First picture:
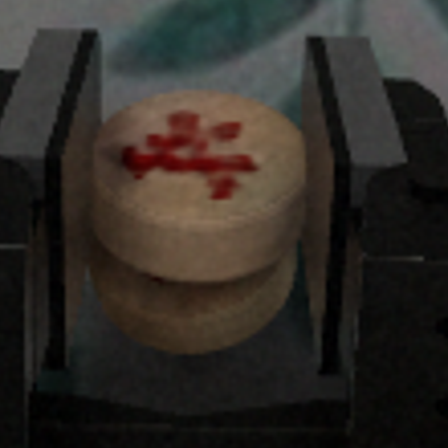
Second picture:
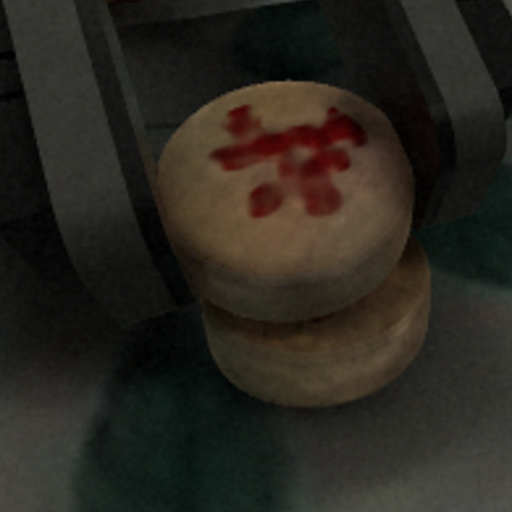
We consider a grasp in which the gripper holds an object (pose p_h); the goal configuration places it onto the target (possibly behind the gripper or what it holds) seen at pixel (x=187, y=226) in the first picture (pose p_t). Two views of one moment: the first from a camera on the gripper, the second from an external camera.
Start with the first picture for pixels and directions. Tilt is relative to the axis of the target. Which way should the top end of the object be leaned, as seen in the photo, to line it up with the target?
Left
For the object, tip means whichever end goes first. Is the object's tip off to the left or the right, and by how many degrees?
The left, 8°
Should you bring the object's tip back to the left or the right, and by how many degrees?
The right, 8°
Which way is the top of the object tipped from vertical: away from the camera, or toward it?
away
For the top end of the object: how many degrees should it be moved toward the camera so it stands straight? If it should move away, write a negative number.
+15°
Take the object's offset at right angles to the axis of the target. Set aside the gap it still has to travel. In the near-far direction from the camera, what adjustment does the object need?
Move it farther from the camera.
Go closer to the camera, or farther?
Farther.
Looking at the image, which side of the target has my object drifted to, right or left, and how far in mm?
Right, 1.4 mm
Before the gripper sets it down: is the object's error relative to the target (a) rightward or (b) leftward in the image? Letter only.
a
